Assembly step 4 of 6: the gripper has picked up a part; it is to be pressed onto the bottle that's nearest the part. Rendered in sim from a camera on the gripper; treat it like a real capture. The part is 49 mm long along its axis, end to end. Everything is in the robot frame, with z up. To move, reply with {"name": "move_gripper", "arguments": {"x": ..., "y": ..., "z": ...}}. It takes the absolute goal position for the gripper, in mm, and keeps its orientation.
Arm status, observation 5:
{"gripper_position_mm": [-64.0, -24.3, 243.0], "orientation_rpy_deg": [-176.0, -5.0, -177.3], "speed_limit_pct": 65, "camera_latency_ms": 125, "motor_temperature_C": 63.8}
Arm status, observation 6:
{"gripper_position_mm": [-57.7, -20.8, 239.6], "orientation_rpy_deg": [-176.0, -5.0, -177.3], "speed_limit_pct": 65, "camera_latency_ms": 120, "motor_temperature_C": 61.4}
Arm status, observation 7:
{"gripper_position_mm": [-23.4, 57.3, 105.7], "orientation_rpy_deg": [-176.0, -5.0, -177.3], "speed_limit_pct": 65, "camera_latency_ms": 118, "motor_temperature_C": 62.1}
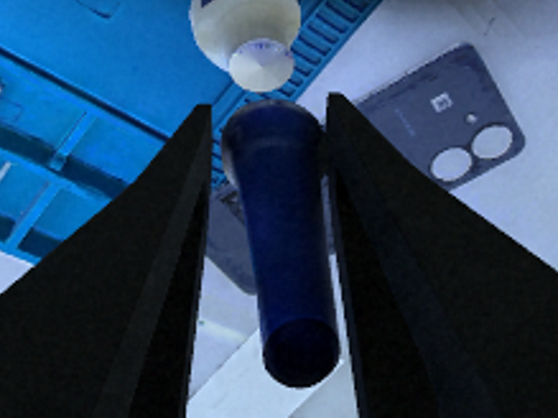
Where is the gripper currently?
[-23.4, 57.3, 105.7]
